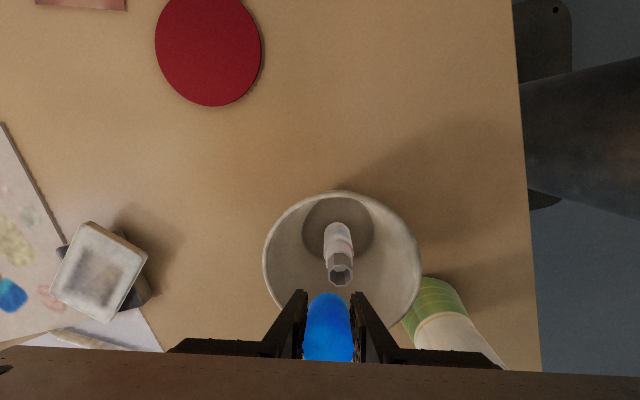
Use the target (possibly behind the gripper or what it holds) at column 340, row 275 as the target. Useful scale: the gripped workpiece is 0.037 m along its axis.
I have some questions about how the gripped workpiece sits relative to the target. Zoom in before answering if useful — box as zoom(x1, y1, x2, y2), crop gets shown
zoom(230, 230, 400, 400)
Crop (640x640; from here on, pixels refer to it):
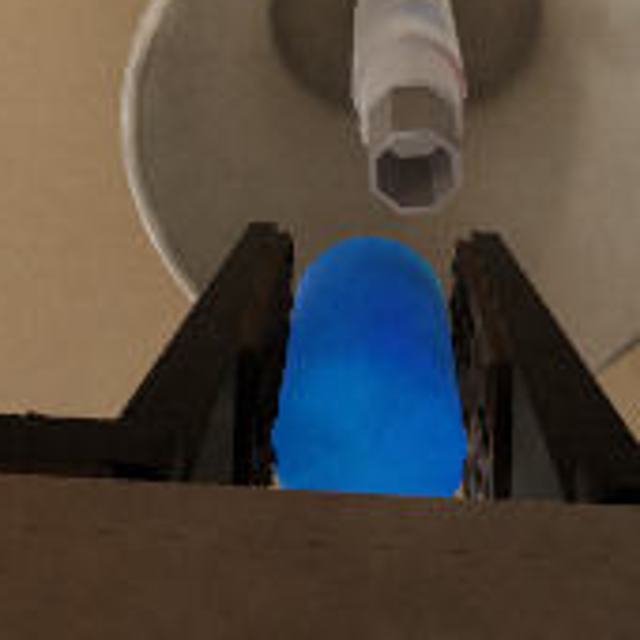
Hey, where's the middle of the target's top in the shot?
[415, 172]
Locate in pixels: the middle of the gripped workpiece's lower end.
[369, 310]
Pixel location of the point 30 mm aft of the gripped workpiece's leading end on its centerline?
[369, 421]
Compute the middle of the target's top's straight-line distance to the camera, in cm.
20.4 cm
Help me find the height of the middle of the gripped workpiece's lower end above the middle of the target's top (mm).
36.2 mm
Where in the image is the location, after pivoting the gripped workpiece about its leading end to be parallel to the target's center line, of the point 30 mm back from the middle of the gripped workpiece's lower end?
[369, 461]
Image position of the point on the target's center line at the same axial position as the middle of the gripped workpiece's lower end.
[425, 293]
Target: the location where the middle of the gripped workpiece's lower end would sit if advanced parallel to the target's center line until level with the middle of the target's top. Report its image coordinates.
[370, 186]
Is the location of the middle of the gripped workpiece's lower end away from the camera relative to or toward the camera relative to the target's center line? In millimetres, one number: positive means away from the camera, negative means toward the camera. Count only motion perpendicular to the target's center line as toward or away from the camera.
+2.8
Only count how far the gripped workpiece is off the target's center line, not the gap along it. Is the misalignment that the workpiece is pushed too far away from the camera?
Yes
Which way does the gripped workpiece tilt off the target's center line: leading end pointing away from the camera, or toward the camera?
away
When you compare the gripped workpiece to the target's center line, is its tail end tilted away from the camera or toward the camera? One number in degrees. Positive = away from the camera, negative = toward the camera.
-11.1
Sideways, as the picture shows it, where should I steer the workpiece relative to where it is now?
Further right
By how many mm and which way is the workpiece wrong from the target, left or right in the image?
8.8 mm left
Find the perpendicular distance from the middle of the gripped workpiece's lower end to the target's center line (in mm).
9.2 mm
